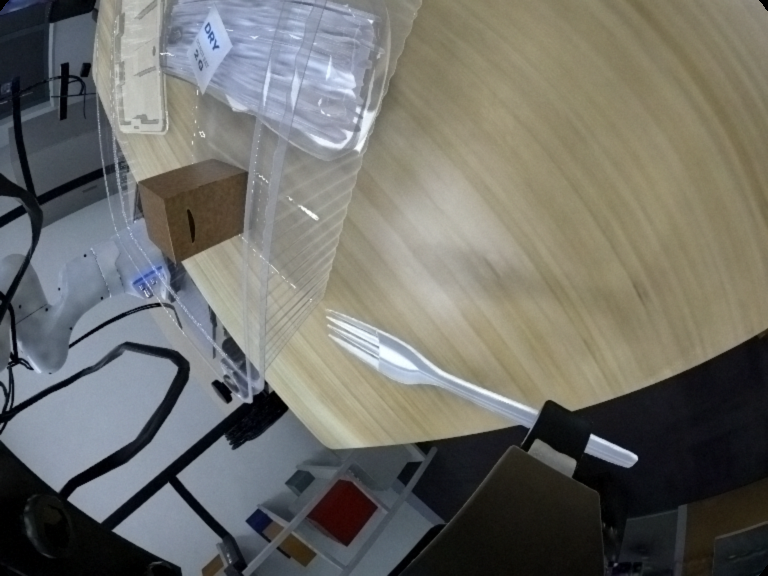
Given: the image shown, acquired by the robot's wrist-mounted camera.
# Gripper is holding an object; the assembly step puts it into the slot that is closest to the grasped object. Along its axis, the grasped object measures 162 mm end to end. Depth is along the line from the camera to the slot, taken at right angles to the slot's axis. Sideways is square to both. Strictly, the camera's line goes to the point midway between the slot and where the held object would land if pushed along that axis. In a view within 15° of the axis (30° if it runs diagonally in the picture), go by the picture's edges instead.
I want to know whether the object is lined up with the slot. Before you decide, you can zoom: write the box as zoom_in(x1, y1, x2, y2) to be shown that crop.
zoom_in(140, 110, 530, 500)
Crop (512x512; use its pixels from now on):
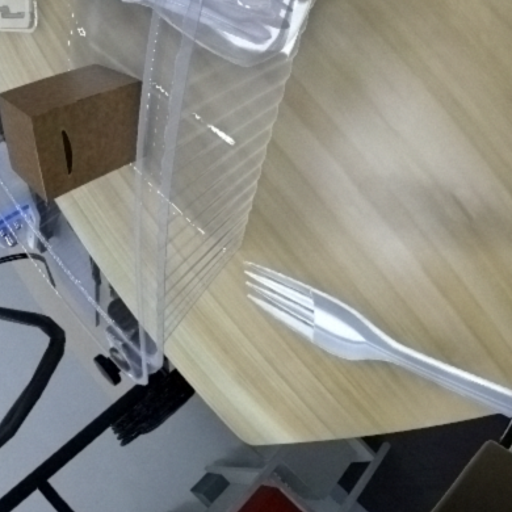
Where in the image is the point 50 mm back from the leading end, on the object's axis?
(346, 330)
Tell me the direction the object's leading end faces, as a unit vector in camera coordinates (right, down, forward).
[-0.79, -0.31, 0.52]
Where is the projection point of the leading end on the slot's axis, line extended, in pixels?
(232, 260)
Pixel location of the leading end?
(245, 277)
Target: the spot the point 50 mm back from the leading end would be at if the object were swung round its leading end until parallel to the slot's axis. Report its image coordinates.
(349, 340)
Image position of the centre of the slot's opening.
(68, 151)
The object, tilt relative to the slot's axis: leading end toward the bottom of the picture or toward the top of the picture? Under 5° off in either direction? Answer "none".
none
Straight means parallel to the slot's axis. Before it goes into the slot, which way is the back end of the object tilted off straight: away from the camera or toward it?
The back end is tilted 11.3° toward the camera.
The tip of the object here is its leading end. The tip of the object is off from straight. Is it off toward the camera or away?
away
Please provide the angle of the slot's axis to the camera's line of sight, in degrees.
34.3°
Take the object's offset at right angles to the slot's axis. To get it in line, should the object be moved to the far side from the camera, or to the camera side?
To the camera side, 16.4 mm.
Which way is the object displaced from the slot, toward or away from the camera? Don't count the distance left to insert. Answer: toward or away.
away
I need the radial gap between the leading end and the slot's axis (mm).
16.6 mm
